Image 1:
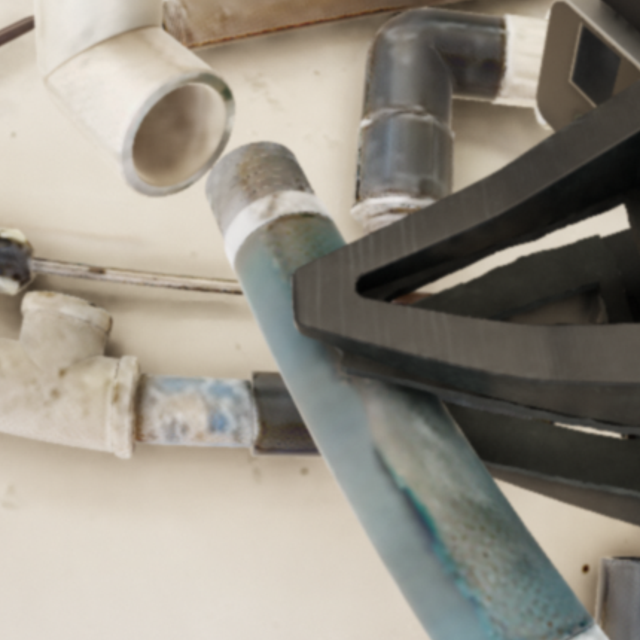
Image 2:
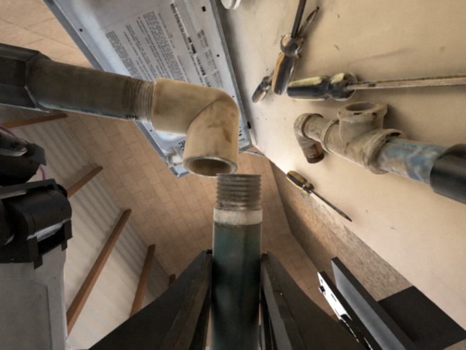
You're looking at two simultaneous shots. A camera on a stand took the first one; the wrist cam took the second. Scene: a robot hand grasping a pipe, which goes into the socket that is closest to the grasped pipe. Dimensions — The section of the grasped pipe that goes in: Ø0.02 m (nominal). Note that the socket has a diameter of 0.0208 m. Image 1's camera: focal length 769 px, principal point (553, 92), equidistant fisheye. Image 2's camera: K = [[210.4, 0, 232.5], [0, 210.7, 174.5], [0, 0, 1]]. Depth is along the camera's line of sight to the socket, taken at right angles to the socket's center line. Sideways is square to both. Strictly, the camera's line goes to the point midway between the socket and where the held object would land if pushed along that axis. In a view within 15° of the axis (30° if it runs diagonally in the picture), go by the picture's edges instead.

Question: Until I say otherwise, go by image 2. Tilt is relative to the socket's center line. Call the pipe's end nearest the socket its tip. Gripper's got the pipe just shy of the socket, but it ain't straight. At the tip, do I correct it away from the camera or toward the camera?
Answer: Away

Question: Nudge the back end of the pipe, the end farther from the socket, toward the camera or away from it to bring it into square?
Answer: Toward the camera

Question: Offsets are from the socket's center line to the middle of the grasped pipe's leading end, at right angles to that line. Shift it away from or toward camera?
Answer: Away

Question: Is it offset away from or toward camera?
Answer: Toward

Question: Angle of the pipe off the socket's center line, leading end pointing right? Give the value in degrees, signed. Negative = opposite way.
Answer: -2

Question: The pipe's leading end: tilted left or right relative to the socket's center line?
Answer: Left
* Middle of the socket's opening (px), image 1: (180, 136)
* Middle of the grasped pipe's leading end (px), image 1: (251, 178)
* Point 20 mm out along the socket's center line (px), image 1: (246, 194)
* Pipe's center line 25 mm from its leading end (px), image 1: (297, 272)
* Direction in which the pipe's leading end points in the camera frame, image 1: [-0.56, -0.61, 0.56]
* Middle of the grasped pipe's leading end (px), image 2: (239, 174)
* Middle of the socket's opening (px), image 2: (210, 168)
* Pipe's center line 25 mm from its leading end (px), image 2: (237, 231)
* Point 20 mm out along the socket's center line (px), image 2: (206, 208)
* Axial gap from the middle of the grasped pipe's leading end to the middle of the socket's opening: 6 mm
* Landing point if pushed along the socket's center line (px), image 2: (239, 160)
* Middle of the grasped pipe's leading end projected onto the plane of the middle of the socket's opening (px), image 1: (232, 162)
